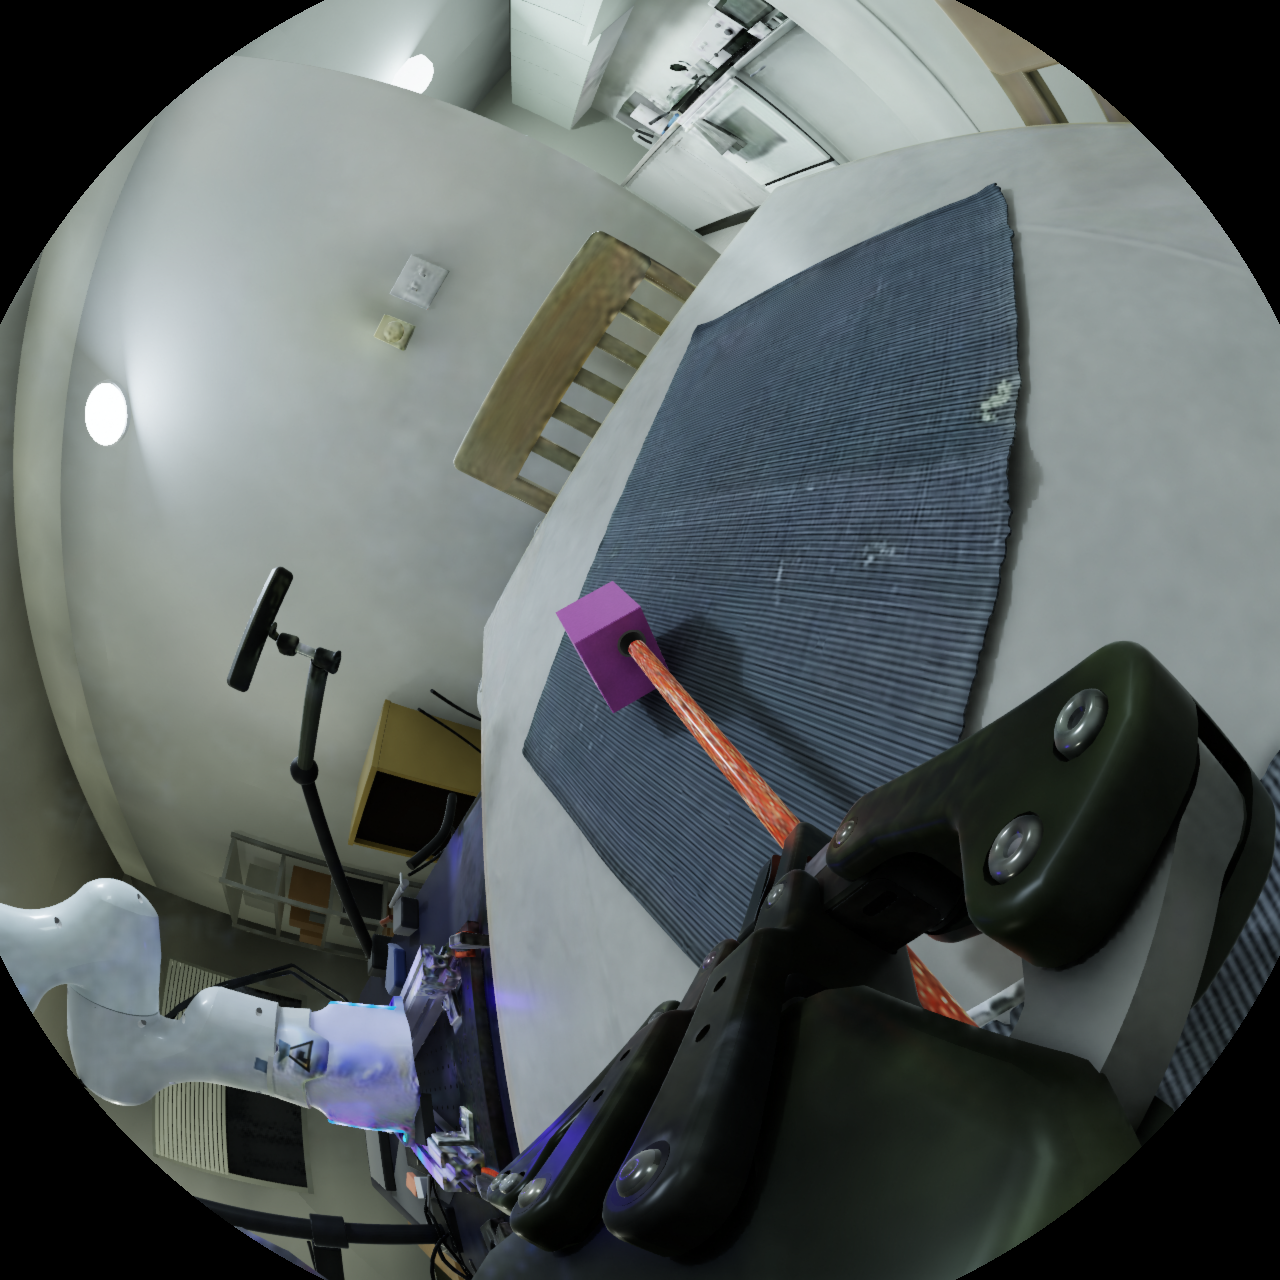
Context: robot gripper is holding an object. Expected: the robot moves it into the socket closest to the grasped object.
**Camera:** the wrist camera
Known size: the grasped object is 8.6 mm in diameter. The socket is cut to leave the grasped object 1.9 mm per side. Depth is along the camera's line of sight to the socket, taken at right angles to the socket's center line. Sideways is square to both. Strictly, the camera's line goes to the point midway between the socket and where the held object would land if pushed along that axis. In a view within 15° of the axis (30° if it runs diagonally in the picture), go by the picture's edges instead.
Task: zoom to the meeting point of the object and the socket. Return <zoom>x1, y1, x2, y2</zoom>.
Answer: <zoom>590, 610, 690, 710</zoom>
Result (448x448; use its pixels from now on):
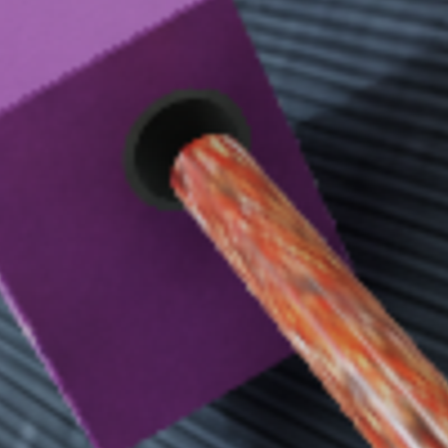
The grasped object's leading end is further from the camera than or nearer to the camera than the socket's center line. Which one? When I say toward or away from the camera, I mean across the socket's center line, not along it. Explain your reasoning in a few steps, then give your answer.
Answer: Leading end at (208, 170), socket at (187, 150)
Gap along the axis ≈ 10.0 mm
Pushed straight in, it lands at (177, 134)
Its miss has a component of 18.5 px nearer to the camera
Scale that way ≈ 7.74 px/mm
Offset = 18.5 / 7.74 = 2.4 mm
=> Nearer
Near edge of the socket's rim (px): (155, 114)
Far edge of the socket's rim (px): (218, 186)
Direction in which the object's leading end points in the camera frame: [-0.34, -0.39, 0.86]
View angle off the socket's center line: 31 degrees
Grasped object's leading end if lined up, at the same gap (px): (218, 186)
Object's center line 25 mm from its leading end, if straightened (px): (298, 273)
